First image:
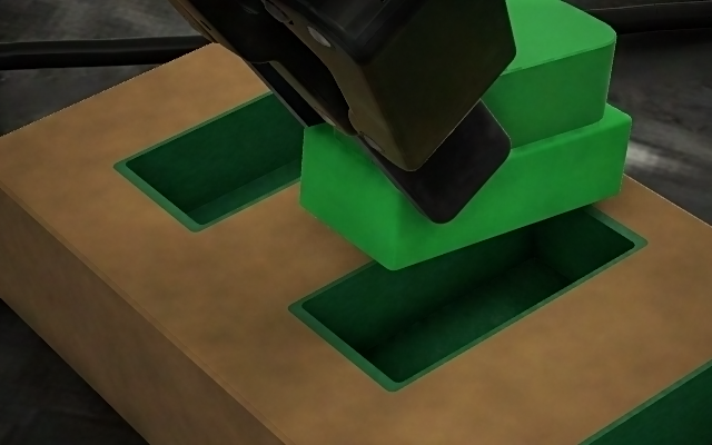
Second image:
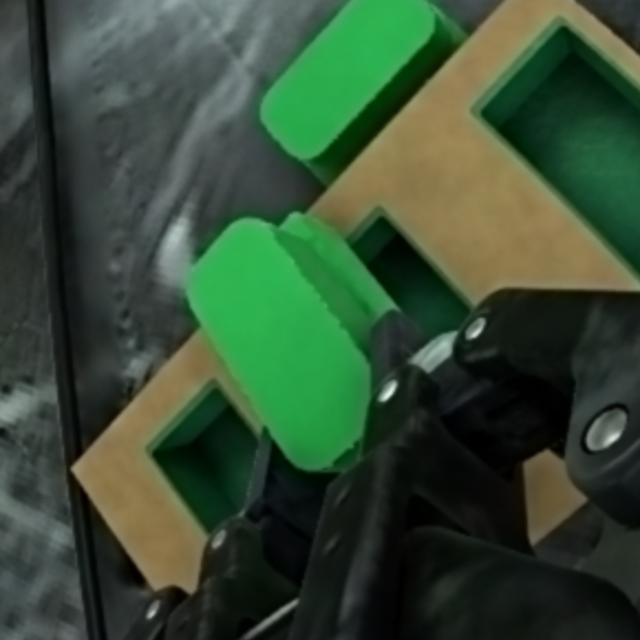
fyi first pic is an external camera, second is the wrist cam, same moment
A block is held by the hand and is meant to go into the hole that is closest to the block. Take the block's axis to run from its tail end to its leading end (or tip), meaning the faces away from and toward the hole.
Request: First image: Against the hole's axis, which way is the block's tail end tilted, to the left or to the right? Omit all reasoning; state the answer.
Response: Right
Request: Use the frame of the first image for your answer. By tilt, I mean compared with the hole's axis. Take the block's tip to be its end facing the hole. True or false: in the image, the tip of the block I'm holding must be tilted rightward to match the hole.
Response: True
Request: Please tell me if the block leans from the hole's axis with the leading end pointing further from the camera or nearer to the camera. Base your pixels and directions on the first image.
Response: Nearer
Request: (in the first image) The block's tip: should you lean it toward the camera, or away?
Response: away
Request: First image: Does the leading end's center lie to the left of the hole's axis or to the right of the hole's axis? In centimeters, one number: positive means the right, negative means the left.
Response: -0.08
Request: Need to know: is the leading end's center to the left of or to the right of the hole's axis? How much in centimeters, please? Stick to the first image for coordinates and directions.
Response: Left, 0.08 cm
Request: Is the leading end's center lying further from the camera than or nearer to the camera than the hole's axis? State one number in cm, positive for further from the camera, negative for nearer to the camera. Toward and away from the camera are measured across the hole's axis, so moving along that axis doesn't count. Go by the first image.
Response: 1.28
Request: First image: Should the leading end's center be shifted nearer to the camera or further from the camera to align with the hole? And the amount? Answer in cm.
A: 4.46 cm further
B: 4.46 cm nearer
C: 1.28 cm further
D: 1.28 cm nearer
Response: D
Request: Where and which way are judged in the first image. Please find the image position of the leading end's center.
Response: (462, 198)
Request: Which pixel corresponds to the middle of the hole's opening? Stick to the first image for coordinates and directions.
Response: (470, 274)
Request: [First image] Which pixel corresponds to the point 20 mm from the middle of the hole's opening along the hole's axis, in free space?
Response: (466, 196)
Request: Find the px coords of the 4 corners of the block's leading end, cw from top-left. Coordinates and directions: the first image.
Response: (296, 203), (523, 133), (622, 193), (391, 272)
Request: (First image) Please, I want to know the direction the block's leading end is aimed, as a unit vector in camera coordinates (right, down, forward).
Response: [-0.08, 0.86, 0.50]
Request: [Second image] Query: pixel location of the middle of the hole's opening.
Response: (419, 346)
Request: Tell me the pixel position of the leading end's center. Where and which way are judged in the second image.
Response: (358, 354)
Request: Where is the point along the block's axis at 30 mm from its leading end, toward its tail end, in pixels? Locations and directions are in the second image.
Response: (291, 341)
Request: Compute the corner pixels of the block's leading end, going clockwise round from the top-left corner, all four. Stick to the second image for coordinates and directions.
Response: (332, 225), (480, 409), (385, 494), (255, 307)
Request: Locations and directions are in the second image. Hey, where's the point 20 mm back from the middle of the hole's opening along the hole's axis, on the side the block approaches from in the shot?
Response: (394, 349)
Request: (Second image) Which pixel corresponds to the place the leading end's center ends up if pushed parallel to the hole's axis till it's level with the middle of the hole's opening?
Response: (372, 353)
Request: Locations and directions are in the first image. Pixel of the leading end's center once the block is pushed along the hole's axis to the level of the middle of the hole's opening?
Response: (464, 237)
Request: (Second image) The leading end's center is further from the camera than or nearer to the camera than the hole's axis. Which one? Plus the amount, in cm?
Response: Further, 1.29 cm
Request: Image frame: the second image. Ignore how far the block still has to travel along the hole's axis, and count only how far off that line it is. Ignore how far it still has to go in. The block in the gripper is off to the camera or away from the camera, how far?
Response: Away from the camera, 12.9 mm.
